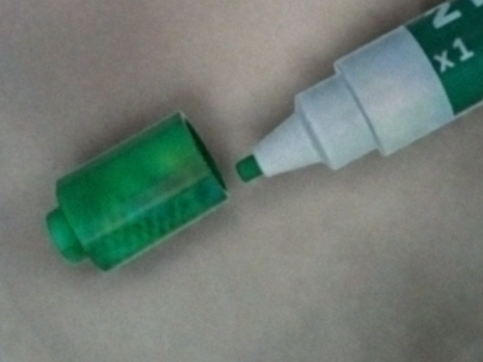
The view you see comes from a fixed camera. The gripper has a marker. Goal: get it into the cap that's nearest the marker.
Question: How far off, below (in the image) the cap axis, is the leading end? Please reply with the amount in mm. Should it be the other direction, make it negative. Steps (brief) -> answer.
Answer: Leading end at (239, 174), cap at (205, 154)
Gap along the axis ≈ 3.4 mm
Pushed straight in, it lands at (220, 184)
Its miss has a component of 33.3 px toward the bottom of the picture
Scale that way ≈ 6.15 px/mm
Offset = 33.3 / 6.15 = 5.4 mm
=> 5.4
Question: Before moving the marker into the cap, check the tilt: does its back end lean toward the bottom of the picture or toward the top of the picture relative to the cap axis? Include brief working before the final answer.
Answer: Leading end at (239, 174)
30 mm back along its center line: (402, 85)
If it were straight, that would be at (399, 80)
The difference has a component of 6.7 px toward the bottom of the picture
At about 6.17 px/mm, that's 6.7 / 6.17 = 1.1 mm
Its back end leans asin(1.1 / 30) = 2° that way, so its leading end points toward the top of the picture
=> Down
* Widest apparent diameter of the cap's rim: 85 px
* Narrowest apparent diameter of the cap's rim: 8 px
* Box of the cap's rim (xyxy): [184, 118, 227, 191]
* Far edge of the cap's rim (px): (209, 153)
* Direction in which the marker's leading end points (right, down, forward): [-0.88, 0.47, -0.06]
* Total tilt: 2°
